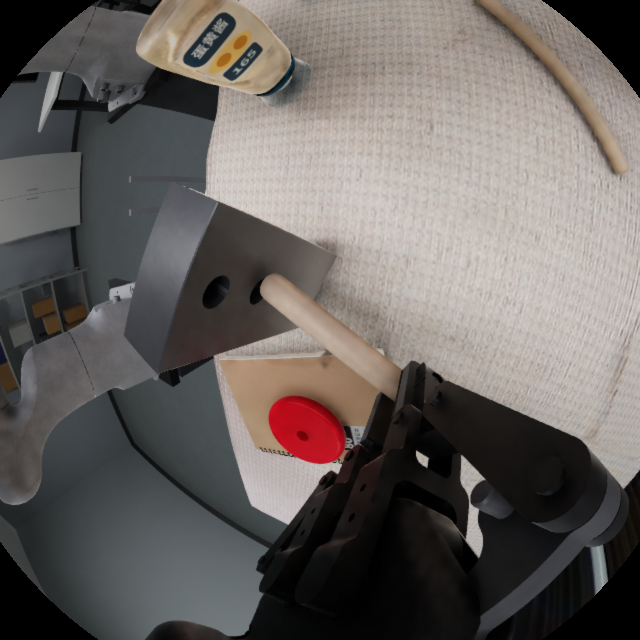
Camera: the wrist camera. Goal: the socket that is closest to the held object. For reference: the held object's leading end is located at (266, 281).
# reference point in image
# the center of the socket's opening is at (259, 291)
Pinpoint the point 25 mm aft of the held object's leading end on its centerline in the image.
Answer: (303, 310)
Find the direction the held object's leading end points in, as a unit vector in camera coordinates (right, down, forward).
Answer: [-0.79, -0.60, 0.14]
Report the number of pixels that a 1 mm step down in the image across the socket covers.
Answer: 1.8
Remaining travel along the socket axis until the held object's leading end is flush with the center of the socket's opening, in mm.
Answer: 3.1 mm
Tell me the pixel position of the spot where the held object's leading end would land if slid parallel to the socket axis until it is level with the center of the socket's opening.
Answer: (261, 279)
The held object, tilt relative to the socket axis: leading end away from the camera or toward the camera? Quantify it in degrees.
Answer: Toward, 5°
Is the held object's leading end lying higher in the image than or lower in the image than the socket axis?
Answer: Higher
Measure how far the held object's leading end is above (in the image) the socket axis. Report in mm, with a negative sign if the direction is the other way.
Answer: 6.3
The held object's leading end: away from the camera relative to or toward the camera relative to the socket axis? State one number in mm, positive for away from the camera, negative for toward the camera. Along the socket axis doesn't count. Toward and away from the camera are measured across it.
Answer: -5.9
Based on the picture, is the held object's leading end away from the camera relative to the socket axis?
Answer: No
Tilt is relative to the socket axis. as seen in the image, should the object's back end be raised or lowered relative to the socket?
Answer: it should be raised.
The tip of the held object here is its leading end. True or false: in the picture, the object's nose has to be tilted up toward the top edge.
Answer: False
